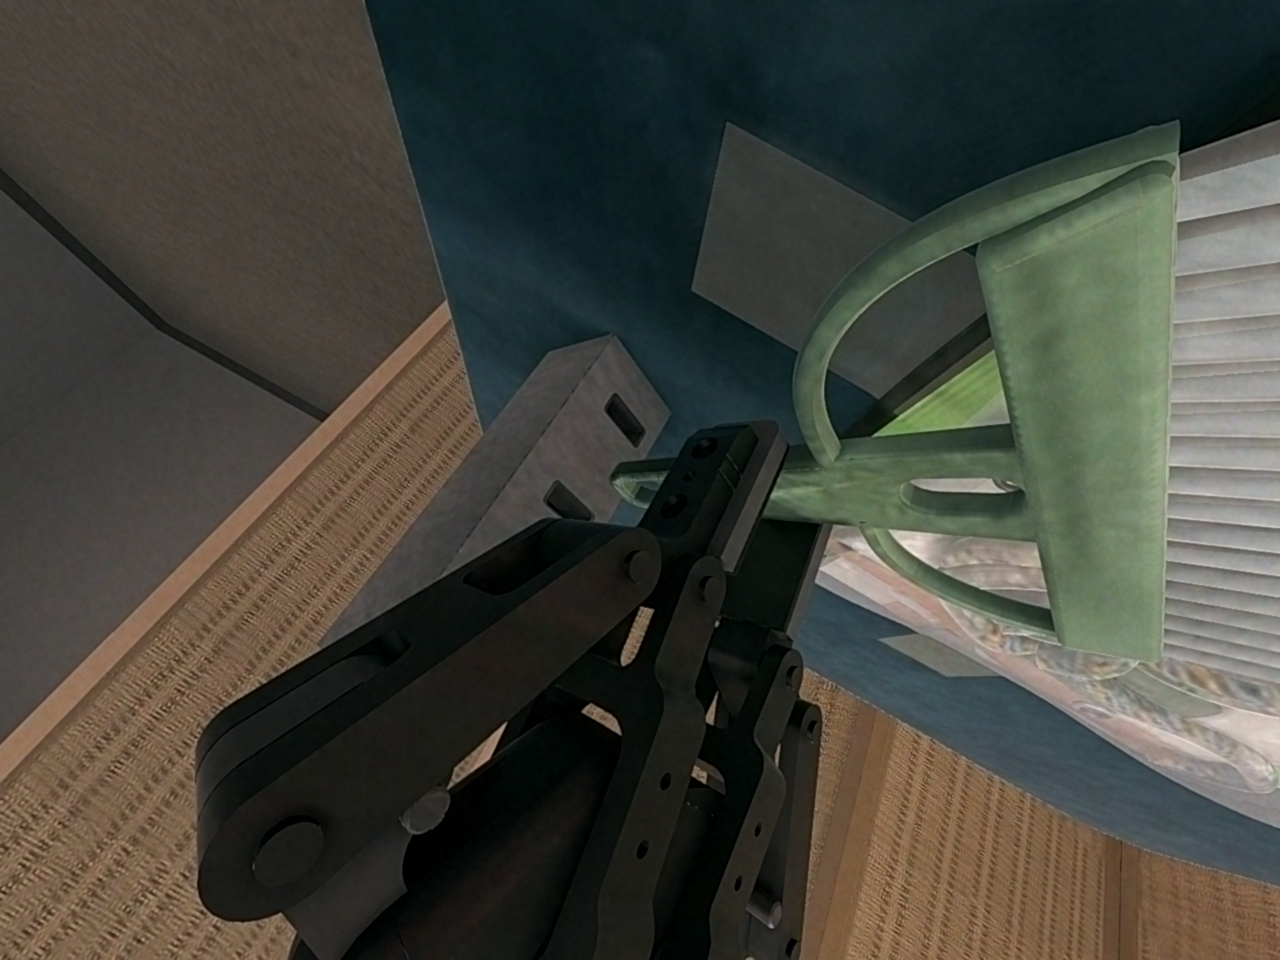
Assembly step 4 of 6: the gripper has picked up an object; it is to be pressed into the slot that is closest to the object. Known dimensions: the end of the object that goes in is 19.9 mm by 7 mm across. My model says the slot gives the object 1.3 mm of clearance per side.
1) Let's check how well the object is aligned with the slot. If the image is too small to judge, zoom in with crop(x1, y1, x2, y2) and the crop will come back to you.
crop(520, 370, 690, 540)
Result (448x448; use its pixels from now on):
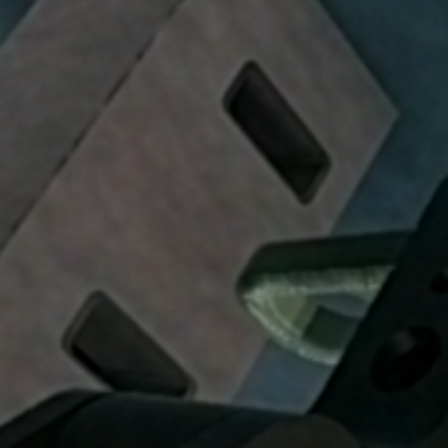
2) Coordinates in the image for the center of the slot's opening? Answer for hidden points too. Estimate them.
(132, 366)
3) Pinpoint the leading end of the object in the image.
(260, 301)
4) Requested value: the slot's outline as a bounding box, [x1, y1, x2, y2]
[65, 294, 193, 434]
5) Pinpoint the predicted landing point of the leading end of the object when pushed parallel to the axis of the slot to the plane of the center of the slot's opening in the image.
(134, 294)
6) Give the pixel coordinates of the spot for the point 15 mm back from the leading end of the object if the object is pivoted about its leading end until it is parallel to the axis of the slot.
(342, 305)
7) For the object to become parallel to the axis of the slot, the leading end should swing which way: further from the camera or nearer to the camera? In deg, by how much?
Nearer, 0.9 deg
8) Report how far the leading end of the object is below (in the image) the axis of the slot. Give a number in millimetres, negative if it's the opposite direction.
-10.7
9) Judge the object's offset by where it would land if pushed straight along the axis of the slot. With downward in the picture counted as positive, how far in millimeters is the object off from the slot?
-10.7 mm
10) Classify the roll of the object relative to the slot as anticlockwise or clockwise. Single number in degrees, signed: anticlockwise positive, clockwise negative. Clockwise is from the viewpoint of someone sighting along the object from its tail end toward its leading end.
-0.5
